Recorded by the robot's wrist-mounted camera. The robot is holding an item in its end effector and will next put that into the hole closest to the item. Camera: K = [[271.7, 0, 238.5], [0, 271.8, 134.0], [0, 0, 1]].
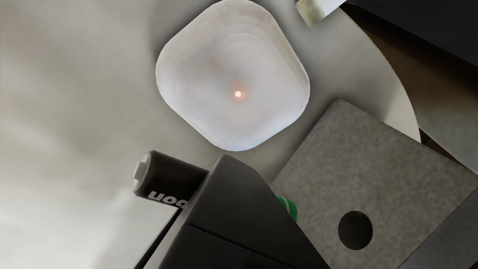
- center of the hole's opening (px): (354, 229)
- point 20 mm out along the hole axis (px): (317, 216)
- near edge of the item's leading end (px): (298, 222)
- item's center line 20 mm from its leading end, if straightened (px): (229, 198)
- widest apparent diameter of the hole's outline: 39 px
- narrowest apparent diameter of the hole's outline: 35 px
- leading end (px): (285, 217)
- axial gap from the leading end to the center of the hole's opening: 31.8 mm
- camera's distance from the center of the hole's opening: 10.7 cm
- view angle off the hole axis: 33°
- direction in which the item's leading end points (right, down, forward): [0.79, 0.37, 0.49]
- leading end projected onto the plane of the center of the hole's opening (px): (350, 238)
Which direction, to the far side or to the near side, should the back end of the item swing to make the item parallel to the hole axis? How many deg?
0°
